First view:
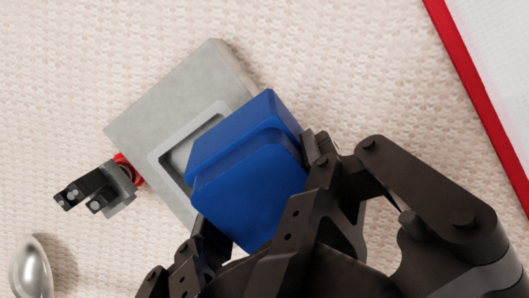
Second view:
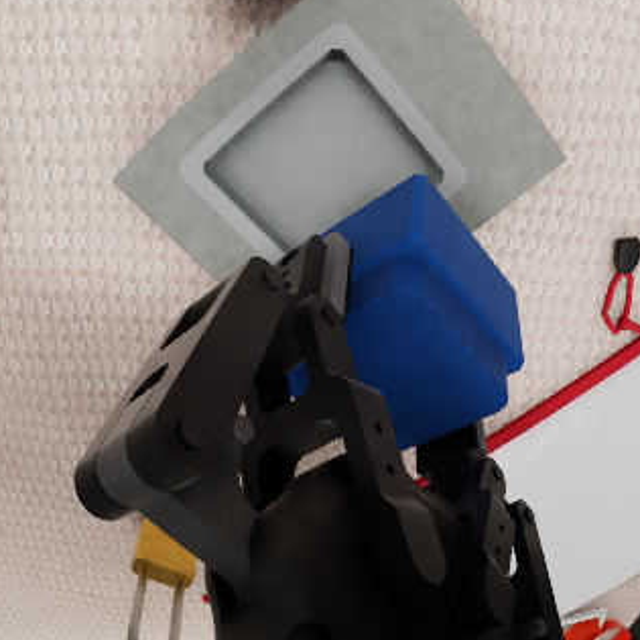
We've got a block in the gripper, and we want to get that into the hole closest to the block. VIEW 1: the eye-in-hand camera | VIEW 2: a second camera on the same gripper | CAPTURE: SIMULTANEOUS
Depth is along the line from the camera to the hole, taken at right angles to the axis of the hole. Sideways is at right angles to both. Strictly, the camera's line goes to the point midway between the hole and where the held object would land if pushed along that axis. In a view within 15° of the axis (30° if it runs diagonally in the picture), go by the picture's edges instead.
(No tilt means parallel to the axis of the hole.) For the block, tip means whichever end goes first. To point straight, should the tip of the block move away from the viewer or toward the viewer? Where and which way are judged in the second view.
away

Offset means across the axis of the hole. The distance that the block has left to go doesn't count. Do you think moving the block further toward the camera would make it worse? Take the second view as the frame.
No

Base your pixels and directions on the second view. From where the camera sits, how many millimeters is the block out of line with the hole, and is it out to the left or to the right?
16.2 mm, to the right

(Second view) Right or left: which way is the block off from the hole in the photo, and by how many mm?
Right, 16.2 mm

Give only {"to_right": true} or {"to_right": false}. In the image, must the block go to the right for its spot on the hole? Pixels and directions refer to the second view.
{"to_right": false}

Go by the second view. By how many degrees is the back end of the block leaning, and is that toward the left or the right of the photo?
14.3°, toward the left.
